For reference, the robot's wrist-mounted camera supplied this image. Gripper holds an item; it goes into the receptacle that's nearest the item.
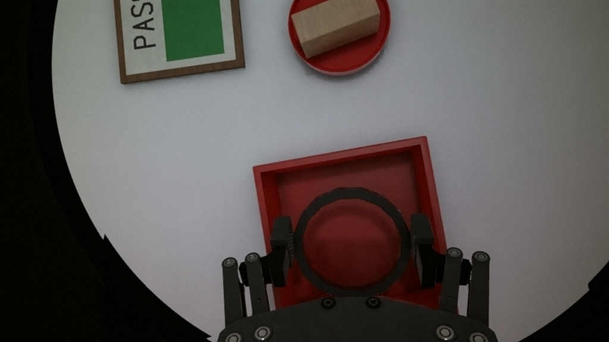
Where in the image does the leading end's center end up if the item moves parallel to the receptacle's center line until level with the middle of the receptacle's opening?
[351, 239]

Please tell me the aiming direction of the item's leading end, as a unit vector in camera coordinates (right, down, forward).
[0.12, -0.19, 0.97]

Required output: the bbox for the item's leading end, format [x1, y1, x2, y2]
[294, 186, 409, 294]

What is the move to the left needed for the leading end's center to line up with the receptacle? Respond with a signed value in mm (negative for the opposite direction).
-0.3

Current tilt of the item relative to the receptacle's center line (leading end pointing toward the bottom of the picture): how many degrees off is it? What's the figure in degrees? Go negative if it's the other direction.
-12

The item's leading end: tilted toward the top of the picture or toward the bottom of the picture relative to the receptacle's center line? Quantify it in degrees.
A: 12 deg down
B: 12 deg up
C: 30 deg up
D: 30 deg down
B

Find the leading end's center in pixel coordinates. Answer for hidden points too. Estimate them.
[351, 241]

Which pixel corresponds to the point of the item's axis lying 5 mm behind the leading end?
[351, 245]

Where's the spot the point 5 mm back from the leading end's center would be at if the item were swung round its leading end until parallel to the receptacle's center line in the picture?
[350, 243]

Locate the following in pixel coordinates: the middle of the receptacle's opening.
[352, 239]

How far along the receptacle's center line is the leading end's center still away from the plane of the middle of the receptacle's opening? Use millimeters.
Hard to tell from nearly end-on: about 0 to 17 mm. A side view would settle it.

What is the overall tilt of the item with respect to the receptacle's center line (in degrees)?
12 deg
